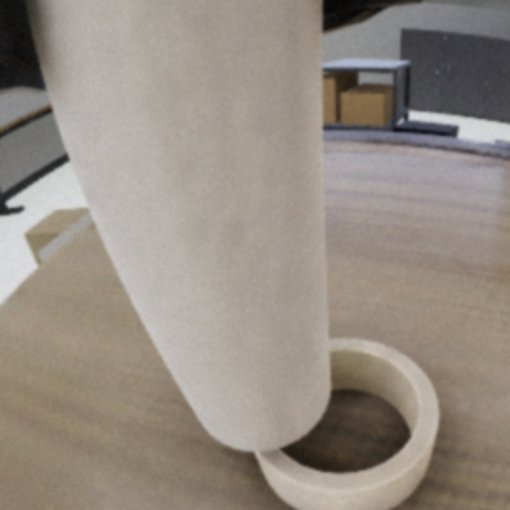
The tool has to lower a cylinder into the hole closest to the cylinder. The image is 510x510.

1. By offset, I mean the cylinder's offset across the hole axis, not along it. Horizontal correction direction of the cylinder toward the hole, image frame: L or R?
R

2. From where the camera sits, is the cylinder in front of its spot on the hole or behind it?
behind

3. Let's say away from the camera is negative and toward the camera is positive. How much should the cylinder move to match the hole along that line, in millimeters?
+5.2 mm

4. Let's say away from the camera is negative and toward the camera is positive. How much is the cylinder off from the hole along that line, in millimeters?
-5.2 mm

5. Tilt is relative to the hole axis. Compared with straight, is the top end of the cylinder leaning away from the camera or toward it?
Toward

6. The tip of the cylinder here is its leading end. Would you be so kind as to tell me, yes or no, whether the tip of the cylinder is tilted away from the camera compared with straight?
Yes

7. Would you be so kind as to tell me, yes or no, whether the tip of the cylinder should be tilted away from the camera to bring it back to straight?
No
